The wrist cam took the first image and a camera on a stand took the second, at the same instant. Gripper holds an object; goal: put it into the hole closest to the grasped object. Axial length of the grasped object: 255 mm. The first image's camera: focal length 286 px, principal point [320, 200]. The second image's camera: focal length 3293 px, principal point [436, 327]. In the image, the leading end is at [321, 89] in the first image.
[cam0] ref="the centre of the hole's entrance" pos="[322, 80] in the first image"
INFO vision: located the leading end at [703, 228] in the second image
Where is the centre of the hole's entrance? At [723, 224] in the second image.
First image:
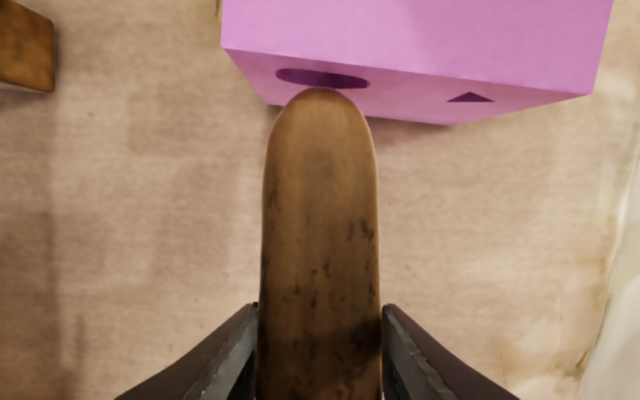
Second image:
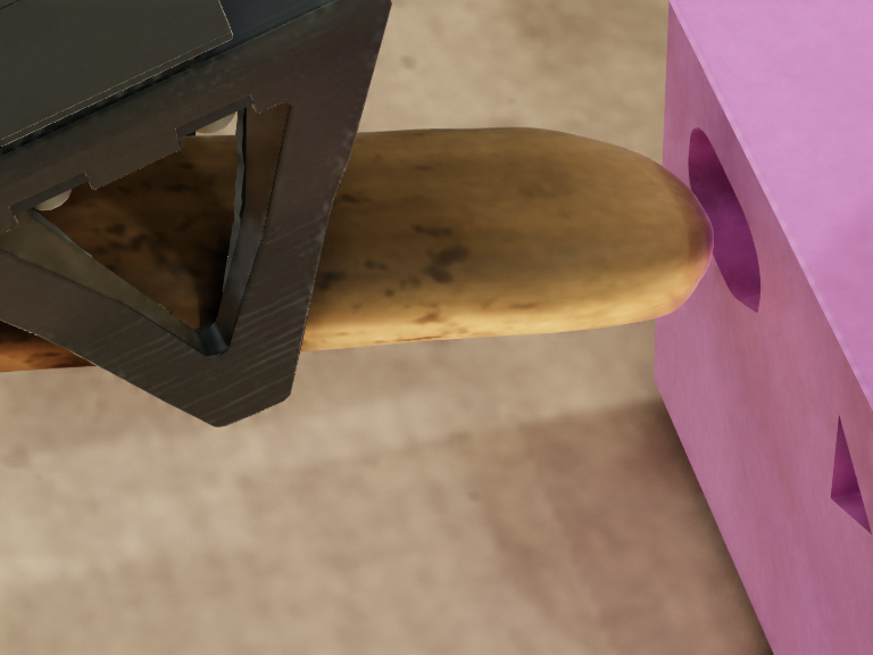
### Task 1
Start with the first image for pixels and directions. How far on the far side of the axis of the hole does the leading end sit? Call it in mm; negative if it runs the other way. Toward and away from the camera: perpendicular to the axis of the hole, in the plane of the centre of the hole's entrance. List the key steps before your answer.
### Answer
The first image: leading end at [321, 89], hole at [322, 80]
The second image: leading end at [703, 228], hole at [723, 224]
Let g be the gap along the axis, d the offset away from the first image's camera, and s the offset to the right in the first image
s ≈ 0.0 mm
In the first image it looks 2.9 mm out along the axis: 0.97 g + 0.25 d = 2.9
In the second image it looks 0.0 mm across the axis (down is positive): 0.72 d + 0.7 s = 0.0
Solving: g = 3.0 mm, d = 0.0 mm
Answer: 0.0
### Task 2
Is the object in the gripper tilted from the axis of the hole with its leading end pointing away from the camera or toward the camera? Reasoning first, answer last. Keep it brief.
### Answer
If it were straight, the object would be seen about 77° from end-on
It's seen about 62° from end-on
Its tail end leans 77 - 62 = 15° toward the camera, so its leading end points away from the camera
Answer: Away
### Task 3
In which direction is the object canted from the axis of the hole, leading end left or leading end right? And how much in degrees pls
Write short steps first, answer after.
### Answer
Leading end at [321, 89]
50 mm back along its center line: [319, 235]
If it were straight, that would be at [306, 230]
The difference has a component of 12.8 px right
At about 2.88 px/mm, that's 12.8 / 2.88 = 4.4 mm
Its tail end leans asin(4.4 / 50) = 5° that way, so its leading end points left
Answer: 5 degrees left
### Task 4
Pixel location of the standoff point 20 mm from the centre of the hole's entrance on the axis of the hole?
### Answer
[316, 139]
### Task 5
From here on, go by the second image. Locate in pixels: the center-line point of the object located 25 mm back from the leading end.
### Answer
[549, 237]
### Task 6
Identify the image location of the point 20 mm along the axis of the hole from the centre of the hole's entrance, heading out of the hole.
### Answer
[591, 250]
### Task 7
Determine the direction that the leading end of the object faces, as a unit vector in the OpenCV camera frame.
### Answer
[0.91, -0.06, 0.40]
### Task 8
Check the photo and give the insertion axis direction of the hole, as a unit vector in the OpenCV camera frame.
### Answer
[0.97, -0.19, 0.17]
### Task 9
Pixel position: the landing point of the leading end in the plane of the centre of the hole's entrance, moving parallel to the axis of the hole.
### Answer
[723, 224]
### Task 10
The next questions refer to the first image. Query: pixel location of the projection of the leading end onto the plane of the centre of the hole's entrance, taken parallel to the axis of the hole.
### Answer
[322, 80]
